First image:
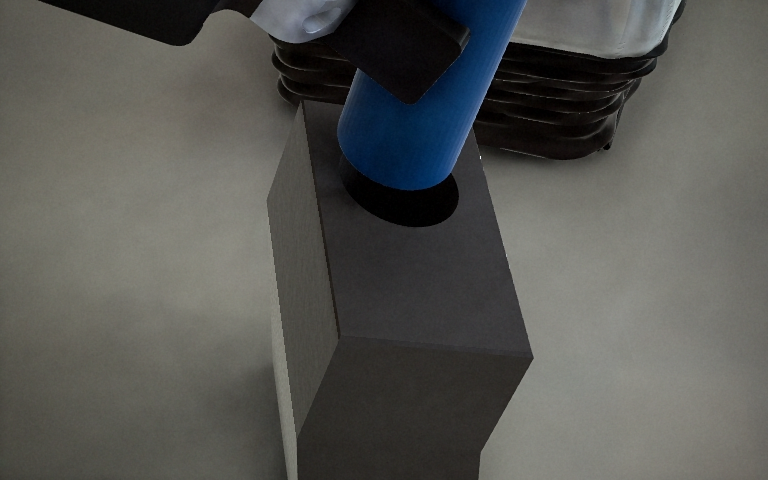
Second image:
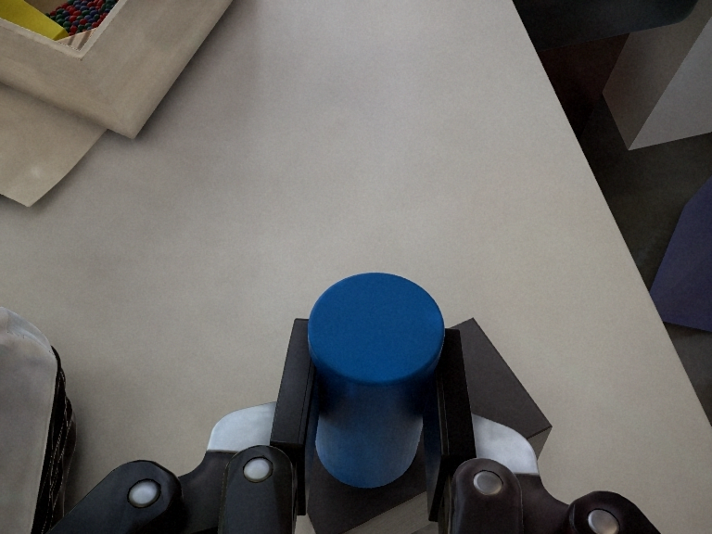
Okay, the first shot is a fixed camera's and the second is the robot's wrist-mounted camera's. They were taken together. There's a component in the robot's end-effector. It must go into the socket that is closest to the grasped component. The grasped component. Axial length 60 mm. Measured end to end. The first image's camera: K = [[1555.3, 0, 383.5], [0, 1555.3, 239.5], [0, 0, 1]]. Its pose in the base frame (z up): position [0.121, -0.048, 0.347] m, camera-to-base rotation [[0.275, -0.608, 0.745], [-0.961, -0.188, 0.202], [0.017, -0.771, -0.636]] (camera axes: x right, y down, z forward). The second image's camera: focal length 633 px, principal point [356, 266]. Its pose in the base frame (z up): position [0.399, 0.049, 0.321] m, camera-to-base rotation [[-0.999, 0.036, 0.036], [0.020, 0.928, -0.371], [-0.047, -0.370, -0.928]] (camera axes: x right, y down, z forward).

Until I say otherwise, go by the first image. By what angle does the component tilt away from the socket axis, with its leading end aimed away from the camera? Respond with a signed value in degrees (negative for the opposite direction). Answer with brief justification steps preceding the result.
If it were straight, the component would be seen about 52° from end-on
It's seen about 47° from end-on
Its rear end leans 52 - 47 = 5° towards the camera, so its leading end points away from the camera
Answer: 5

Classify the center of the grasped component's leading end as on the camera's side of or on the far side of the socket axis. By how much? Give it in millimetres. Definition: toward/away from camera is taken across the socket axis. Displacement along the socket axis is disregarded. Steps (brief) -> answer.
The first image: leading end at [395, 144], socket at [399, 180]
The second image: leading end at [366, 438], socket at [368, 438]
Let g be the gap along the axis, d the offset away from the first image's camera, and s the offset to the right in the first image
s ≈ -3.9 mm
In the first image it looks 7.3 mm out along the axis: 0.77 g + 0.64 d = 7.3
In the second image it looks -0.7 mm across the axis (right is positive): -1.0 d + 0.03 s = -0.7
Solving: g = 9.0 mm, d = 0.6 mm
Answer: 0.6 mm to the far side

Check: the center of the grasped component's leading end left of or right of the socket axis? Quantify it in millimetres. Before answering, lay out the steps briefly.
Leading end at [395, 144], socket at [399, 180]
Gap along the axis ≈ 9.0 mm
Pushed straight in, it lands at [384, 172]
Its miss has a component of 16.7 px left
Scale that way ≈ 4.23 px/mm
Offset = 16.7 / 4.23 = 3.9 mm
Answer: 3.9 mm left

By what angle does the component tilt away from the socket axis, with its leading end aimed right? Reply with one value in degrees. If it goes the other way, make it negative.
0
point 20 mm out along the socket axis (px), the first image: [425, 117]
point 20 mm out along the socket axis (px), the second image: [366, 409]
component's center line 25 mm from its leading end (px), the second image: [370, 399]
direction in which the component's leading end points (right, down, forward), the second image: [-0.02, 0.62, 0.78]
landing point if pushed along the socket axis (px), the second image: [367, 451]

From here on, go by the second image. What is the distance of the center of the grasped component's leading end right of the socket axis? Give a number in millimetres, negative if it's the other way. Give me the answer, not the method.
-0.7

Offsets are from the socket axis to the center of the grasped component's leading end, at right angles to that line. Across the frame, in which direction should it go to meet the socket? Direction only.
right
